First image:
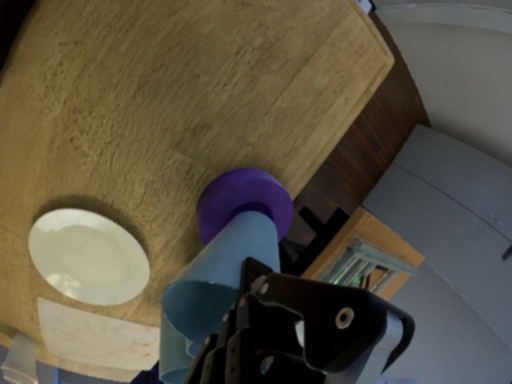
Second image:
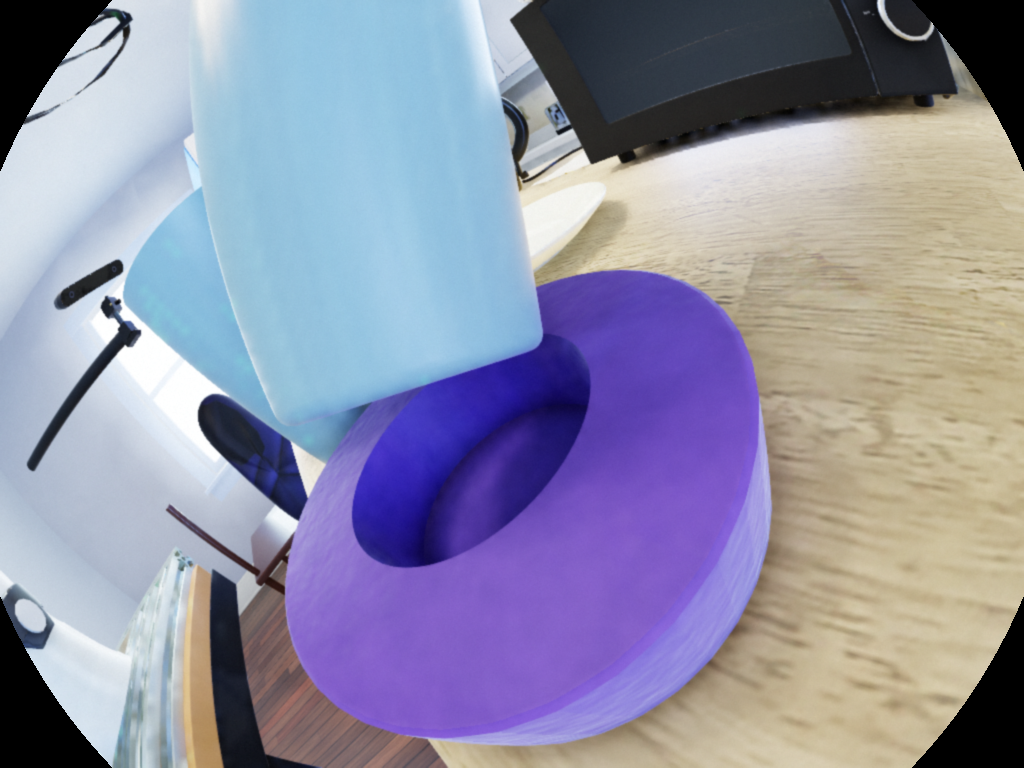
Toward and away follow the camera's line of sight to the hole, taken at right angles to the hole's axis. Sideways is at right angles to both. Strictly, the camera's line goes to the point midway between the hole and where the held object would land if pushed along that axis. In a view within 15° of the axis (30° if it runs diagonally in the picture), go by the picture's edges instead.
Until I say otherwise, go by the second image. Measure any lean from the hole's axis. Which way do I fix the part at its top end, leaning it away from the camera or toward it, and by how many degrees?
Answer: Toward the camera, 19°
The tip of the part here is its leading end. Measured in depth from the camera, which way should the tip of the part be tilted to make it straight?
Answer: Away from the camera
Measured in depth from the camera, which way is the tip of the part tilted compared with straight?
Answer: Toward the camera
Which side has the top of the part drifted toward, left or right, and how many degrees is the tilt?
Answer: Right, 25°
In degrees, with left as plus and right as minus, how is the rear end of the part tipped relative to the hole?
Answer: -25°
